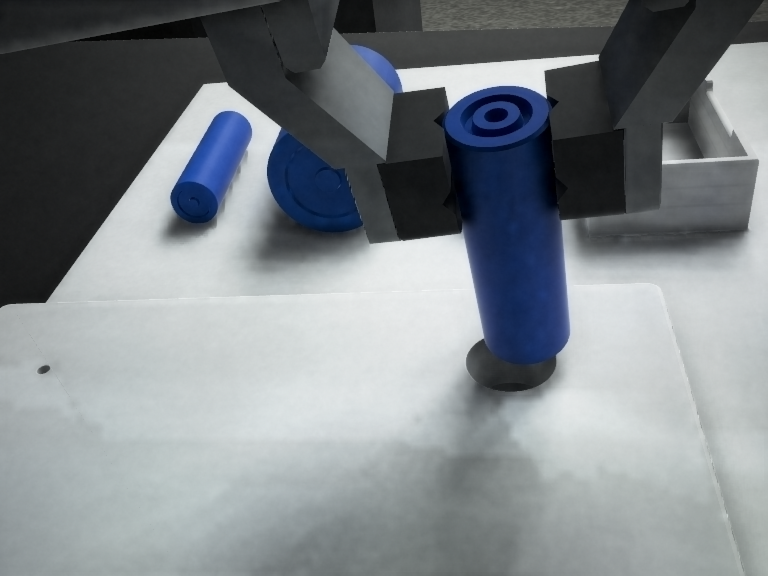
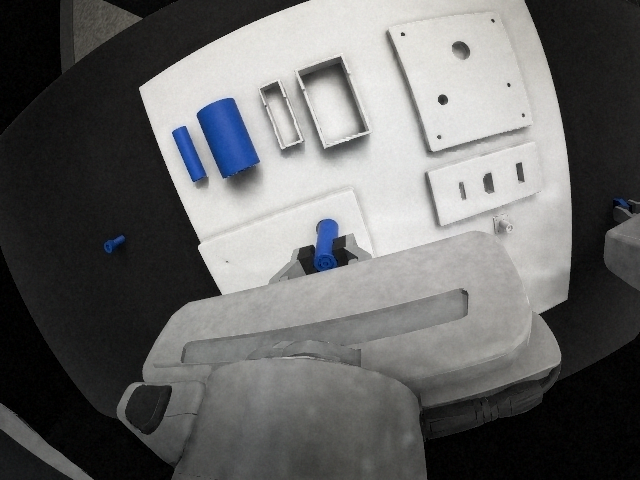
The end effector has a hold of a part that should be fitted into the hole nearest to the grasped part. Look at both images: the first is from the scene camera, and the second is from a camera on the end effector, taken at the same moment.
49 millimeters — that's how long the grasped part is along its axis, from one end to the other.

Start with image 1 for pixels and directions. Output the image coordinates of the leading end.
[526, 332]
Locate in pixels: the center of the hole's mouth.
[510, 360]
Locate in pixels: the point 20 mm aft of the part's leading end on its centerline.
[516, 257]
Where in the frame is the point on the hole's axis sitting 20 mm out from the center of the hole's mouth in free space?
[507, 274]
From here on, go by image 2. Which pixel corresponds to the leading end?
[328, 227]
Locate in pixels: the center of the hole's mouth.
[326, 229]
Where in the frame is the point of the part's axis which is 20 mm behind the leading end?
[327, 240]
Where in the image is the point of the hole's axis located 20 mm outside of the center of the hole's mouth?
[325, 237]
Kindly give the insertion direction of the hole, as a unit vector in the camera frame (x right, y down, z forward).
[0.05, -0.35, 0.93]
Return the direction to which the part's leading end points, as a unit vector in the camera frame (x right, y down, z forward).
[0.07, -0.53, 0.85]
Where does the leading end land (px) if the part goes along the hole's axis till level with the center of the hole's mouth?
[328, 225]
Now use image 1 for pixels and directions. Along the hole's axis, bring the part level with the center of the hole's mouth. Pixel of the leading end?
[527, 352]
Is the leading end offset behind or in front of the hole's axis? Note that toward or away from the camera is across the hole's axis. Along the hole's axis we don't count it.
Behind
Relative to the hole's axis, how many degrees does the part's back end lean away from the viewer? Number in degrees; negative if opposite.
-10
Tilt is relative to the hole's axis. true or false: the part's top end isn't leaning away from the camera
true
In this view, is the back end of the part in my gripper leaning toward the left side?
Yes
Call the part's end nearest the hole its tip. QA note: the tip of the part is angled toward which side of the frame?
Right
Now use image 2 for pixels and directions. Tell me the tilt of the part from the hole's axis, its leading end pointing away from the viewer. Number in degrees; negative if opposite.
-11
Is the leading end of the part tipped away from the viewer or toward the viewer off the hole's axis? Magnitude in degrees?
11 degrees toward
